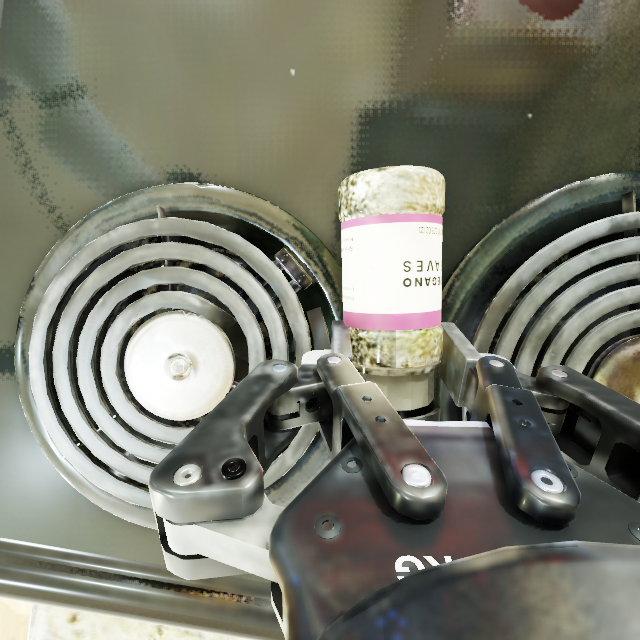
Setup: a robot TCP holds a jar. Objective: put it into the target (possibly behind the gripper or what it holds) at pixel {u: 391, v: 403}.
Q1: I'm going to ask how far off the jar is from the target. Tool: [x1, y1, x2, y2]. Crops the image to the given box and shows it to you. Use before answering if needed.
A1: [220, 140, 590, 510]
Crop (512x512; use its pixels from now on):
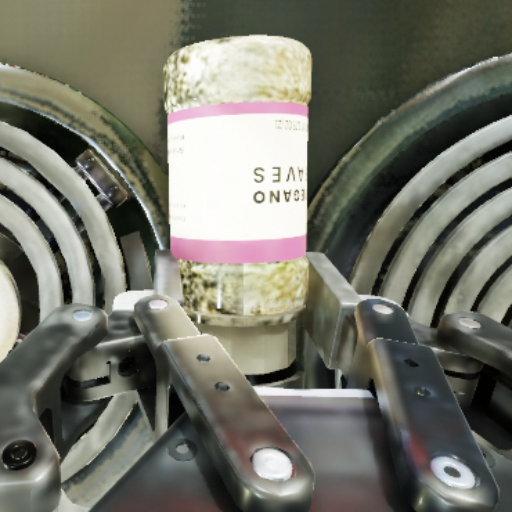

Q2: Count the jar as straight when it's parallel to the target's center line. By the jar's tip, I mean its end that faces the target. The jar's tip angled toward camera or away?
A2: away

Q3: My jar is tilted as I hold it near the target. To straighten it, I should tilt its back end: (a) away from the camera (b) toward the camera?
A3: a

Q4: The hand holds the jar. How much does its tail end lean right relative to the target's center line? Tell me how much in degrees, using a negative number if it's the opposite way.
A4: 1

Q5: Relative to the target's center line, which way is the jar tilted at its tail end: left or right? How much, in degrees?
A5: right, 1°
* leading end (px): (237, 353)
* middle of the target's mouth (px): (236, 365)
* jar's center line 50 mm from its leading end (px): (236, 207)
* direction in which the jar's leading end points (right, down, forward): [0.03, 0.99, 0.13]
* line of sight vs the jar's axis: 71°
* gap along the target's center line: 4.0 mm
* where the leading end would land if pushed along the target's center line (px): (237, 365)
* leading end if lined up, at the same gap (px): (236, 353)
